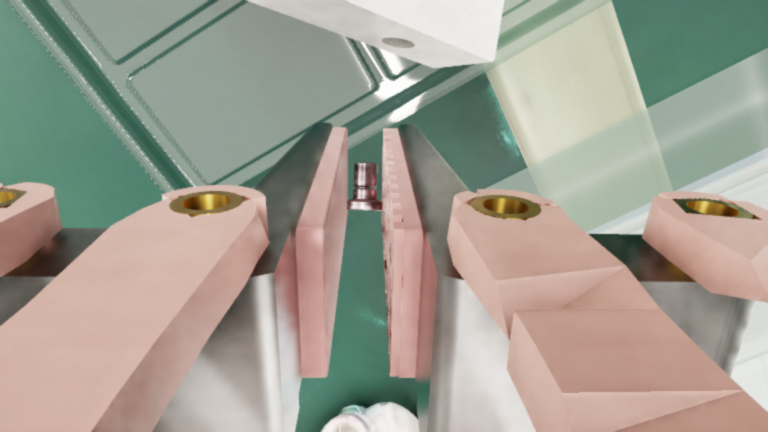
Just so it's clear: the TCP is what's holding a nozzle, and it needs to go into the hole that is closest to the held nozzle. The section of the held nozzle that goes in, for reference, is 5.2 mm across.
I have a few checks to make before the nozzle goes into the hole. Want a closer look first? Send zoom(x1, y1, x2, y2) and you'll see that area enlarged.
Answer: zoom(280, 0, 530, 250)
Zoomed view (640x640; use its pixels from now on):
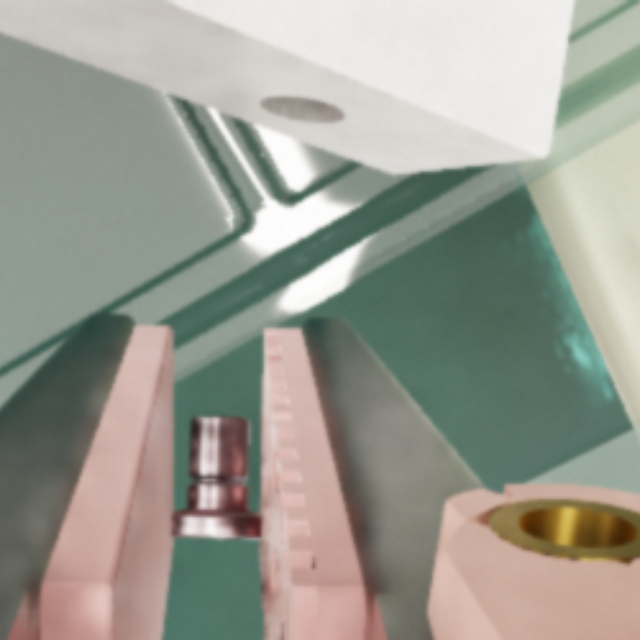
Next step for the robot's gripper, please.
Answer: Tilt the nozzle's back end 7° to the left and 4° away from the viewer, pivoting on its leading end. Move the nozzle 3.0 mm to the right and 3.4 mm toward the viewer. Then push it straight in.
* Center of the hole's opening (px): (302, 109)
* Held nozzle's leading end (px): (220, 418)
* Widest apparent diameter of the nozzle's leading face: 59 px
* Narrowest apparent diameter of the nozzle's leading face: 6 px
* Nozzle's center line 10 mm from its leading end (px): (216, 535)
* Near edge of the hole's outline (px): (305, 97)
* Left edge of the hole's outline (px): (259, 102)
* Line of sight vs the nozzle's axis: 84°
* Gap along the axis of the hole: 25.8 mm
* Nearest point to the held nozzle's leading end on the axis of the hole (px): (255, 422)
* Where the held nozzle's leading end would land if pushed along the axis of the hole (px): (265, 114)
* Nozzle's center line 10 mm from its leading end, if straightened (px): (203, 533)
